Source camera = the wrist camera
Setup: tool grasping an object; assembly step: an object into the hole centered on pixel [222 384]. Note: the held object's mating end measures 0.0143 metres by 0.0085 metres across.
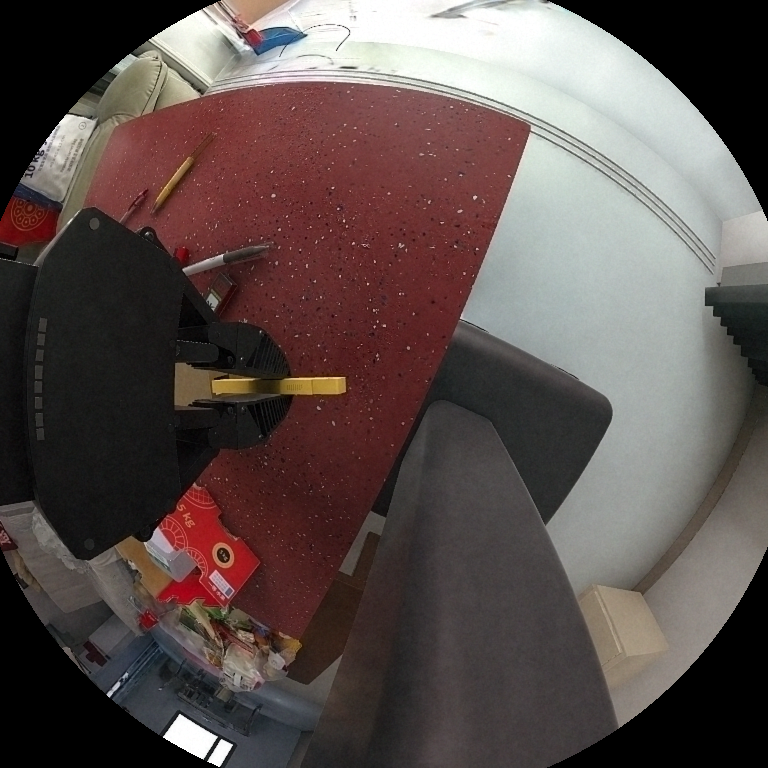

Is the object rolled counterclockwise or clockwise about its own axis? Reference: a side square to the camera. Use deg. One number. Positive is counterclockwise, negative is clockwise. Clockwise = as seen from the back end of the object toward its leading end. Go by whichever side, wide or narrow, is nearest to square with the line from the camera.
6

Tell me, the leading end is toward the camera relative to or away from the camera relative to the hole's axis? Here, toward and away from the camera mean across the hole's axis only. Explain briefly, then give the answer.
Leading end at (218, 385), hole at (222, 384)
Gap along the axis ≈ 7.5 mm
Pushed straight in, it lands at (211, 385)
Its miss has a component of 10.8 px toward the camera
Scale that way ≈ 0.85 px/mm
Offset = 10.8 / 0.85 = 12.7 mm
Answer: toward

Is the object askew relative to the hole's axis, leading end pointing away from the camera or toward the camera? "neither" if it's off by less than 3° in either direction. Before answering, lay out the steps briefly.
If it were straight, the object would be seen about 47° from end-on
It's seen about 41° from end-on
Its back end leans 47 - 41 = 6° toward the camera, so its leading end points away from the camera
Answer: away
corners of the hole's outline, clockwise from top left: (213, 378), (228, 374), (231, 389), (216, 395)
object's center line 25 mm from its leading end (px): (241, 385)
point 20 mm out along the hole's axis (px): (241, 383)
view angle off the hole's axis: 47°
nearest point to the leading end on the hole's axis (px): (229, 384)
